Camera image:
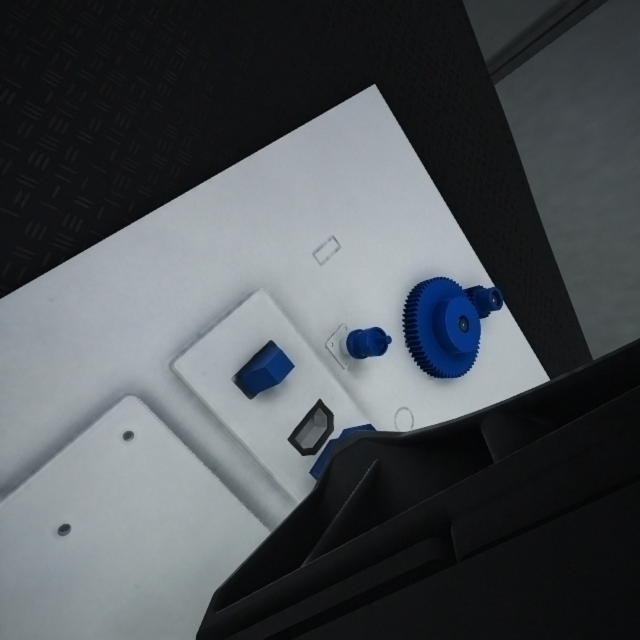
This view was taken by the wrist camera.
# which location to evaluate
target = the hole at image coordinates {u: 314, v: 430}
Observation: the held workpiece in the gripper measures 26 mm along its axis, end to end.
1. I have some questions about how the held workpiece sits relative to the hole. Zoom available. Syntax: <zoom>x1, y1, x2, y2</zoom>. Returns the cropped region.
<zoom>200, 360, 400, 560</zoom>
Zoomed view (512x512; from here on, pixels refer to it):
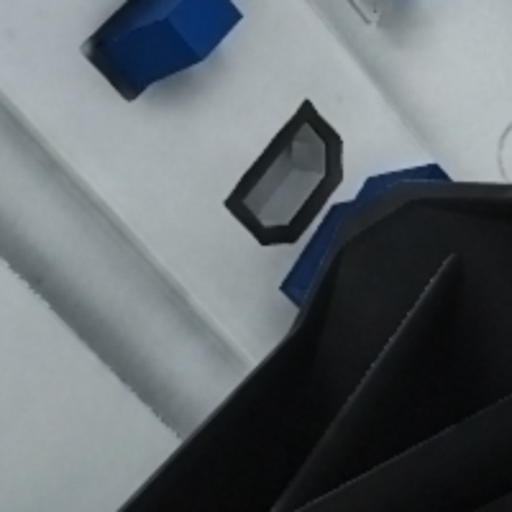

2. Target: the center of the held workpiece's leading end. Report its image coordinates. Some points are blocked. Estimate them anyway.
(323, 261)

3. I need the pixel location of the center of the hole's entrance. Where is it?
(293, 179)

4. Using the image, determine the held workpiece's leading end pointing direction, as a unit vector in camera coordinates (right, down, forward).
[-0.56, 0.35, 0.75]

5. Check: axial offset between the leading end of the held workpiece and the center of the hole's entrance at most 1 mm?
No

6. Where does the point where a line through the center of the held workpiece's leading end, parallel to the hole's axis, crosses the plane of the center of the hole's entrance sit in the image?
(280, 250)

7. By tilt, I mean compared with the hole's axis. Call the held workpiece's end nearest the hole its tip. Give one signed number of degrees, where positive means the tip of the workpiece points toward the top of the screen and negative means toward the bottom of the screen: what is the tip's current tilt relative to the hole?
-12

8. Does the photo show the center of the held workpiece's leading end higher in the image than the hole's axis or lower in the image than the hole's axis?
Lower

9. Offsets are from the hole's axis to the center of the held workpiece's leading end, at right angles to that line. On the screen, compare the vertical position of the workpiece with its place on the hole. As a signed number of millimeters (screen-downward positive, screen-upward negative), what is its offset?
+12 mm

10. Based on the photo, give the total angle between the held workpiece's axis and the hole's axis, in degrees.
12 deg
